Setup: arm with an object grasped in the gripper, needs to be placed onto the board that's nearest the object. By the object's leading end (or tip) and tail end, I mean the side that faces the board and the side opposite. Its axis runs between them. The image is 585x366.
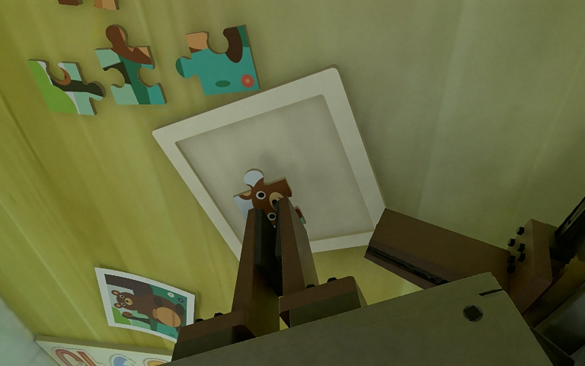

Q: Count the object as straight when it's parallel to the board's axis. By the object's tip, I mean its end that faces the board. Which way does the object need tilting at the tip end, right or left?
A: Right
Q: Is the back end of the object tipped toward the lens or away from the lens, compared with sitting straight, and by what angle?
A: Toward the lens, 12°
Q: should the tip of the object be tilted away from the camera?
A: no
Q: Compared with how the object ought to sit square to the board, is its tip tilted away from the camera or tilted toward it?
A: Away from the camera
